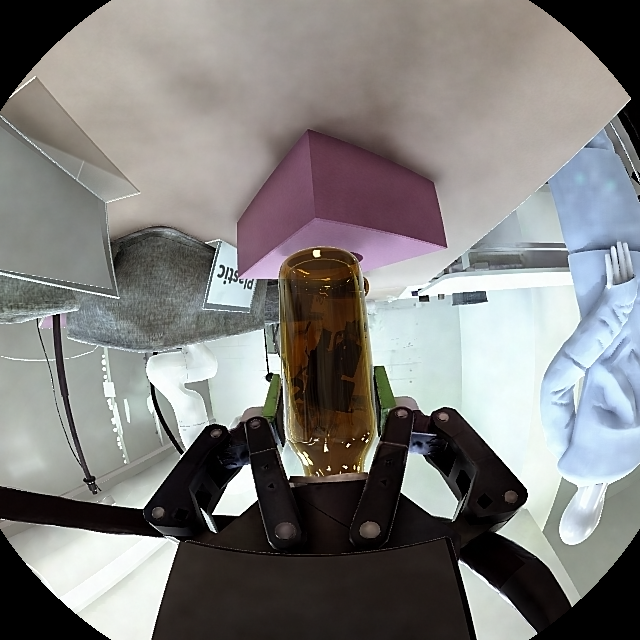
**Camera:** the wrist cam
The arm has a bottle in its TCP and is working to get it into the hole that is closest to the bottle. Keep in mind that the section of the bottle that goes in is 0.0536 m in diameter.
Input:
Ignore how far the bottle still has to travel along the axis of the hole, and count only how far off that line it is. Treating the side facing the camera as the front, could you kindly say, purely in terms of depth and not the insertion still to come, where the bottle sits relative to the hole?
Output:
In front of it
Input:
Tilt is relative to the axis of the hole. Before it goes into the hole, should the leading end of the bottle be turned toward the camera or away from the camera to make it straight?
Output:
toward
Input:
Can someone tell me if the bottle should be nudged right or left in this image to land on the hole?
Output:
It should be nudged right.
